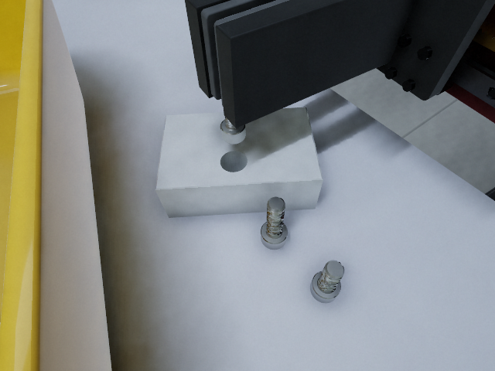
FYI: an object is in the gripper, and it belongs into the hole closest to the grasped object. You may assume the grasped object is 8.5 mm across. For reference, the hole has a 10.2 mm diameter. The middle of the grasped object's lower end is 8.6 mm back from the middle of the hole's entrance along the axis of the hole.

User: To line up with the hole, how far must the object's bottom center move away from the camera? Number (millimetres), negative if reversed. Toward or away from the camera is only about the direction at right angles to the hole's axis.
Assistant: -4.6
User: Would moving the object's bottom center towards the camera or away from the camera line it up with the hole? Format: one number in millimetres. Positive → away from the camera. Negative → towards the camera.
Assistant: -4.6
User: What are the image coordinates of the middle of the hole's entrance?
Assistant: (233, 161)
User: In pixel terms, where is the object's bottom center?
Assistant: (234, 136)
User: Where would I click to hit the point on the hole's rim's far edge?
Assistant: (232, 151)
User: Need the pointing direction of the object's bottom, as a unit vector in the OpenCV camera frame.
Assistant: [0.03, 0.55, 0.83]
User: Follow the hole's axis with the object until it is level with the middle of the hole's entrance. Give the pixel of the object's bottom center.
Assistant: (235, 151)
